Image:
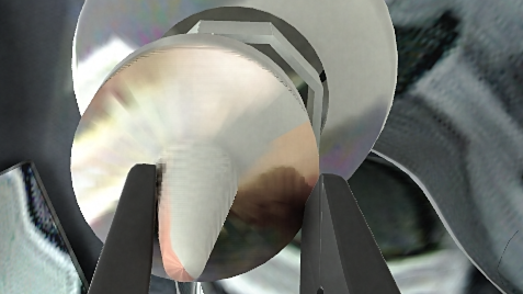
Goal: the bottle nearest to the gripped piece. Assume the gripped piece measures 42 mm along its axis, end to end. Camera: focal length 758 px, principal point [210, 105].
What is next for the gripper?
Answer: Move the gripped piece 5.4 mm to the right and 3.5 mm nearer to the camera. Then push it straight on.
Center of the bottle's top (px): [232, 121]
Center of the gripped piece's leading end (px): [197, 142]
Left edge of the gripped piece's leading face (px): [86, 134]
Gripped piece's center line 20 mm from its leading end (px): [192, 190]
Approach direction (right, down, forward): [0.03, -0.31, 0.95]
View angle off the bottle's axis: 19.3 deg
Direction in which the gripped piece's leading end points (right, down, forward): [0.02, -0.29, 0.96]
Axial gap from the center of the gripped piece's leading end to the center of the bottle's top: 1.8 mm
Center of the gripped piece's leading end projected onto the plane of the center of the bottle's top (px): [198, 138]
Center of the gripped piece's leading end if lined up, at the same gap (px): [232, 124]
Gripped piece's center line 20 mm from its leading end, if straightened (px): [191, 193]
